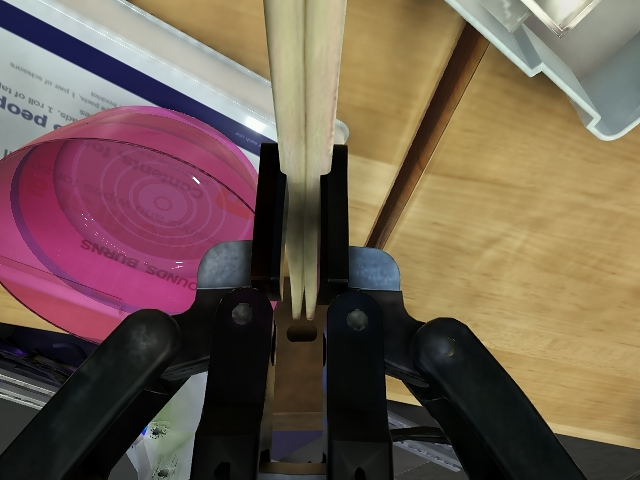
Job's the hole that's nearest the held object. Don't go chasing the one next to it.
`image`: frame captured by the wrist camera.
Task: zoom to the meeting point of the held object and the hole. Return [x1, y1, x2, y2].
[260, 260, 360, 360]
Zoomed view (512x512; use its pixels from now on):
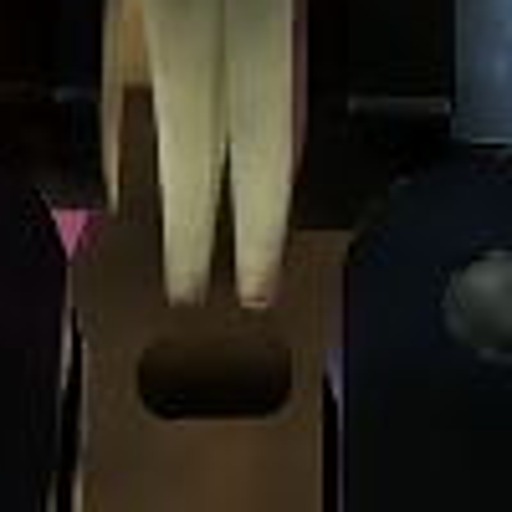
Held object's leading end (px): [222, 294]
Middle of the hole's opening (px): [214, 376]
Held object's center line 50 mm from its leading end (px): [226, 124]
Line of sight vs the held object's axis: 15°
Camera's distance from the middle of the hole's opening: 24.3 cm
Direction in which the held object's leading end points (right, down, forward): [-0.04, 0.41, 0.91]
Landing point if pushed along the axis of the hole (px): [223, 301]
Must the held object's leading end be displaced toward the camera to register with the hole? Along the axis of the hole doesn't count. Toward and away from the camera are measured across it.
Yes
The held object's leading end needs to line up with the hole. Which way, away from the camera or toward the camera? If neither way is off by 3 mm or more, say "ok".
Toward
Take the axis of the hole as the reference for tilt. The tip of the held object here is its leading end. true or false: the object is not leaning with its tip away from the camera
false
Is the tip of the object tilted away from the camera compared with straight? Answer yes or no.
yes
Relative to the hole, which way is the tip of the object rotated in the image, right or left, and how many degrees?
Left, 3 degrees
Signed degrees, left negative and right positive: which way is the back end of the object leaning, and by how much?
+3°
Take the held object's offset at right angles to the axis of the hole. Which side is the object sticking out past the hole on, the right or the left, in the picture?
right
